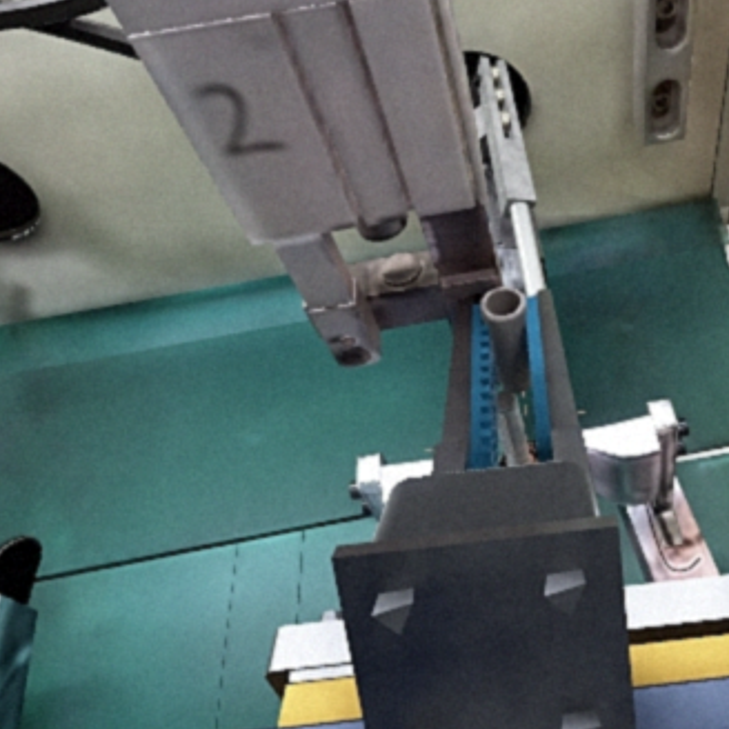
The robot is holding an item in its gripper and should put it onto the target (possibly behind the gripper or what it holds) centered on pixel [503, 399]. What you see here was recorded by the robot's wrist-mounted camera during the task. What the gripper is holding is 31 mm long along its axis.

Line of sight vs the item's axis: 37 degrees
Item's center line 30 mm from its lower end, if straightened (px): (501, 311)
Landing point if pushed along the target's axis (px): (519, 392)
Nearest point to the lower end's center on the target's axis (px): (500, 386)

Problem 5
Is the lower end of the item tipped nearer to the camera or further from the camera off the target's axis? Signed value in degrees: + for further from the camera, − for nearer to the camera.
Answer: -4

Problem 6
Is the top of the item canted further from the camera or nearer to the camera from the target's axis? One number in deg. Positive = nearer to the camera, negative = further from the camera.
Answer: -4

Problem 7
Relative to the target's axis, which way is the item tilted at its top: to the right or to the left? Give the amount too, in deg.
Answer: Right, 1 degree

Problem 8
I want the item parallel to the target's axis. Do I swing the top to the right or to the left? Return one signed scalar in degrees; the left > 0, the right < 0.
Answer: +1

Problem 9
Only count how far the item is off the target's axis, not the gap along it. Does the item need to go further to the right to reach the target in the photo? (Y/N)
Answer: N
